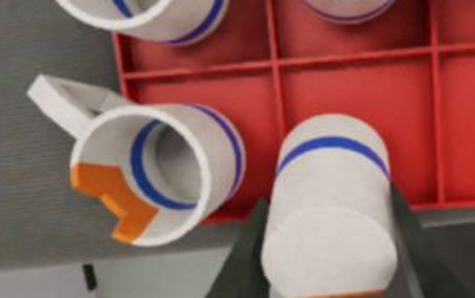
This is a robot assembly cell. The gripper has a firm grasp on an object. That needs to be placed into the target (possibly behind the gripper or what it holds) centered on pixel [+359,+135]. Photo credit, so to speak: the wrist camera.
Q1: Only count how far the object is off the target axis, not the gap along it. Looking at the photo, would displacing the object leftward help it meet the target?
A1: No
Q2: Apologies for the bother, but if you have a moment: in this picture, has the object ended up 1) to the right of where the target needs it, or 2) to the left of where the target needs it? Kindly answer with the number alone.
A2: 2
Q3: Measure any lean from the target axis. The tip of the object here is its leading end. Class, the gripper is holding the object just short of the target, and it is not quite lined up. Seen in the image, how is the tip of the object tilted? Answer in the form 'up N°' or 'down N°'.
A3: up 19°
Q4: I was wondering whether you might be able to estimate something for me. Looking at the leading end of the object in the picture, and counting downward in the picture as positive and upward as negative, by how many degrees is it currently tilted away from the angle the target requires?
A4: -19°
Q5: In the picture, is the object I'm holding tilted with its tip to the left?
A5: Yes
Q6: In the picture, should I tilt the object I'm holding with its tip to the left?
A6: No
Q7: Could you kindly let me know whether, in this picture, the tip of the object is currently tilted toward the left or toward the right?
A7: The tip is tilted toward the left.
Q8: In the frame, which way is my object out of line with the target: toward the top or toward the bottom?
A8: bottom
